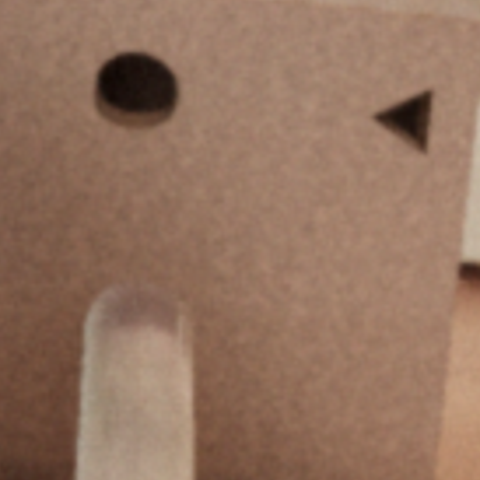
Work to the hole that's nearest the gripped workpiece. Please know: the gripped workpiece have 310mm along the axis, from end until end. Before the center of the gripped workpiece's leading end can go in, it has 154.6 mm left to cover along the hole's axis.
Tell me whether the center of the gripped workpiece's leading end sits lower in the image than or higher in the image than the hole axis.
lower
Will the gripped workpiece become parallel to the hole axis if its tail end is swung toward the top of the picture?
yes
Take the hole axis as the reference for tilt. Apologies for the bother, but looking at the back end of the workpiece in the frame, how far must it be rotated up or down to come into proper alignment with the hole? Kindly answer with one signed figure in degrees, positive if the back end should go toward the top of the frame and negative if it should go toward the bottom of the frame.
+17°
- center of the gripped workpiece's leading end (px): [138, 316]
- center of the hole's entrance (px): [135, 93]
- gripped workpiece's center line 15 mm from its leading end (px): [136, 384]
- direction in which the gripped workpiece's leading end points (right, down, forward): [-0.06, -0.59, 0.81]
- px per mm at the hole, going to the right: 6.1
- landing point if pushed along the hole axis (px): [153, 121]
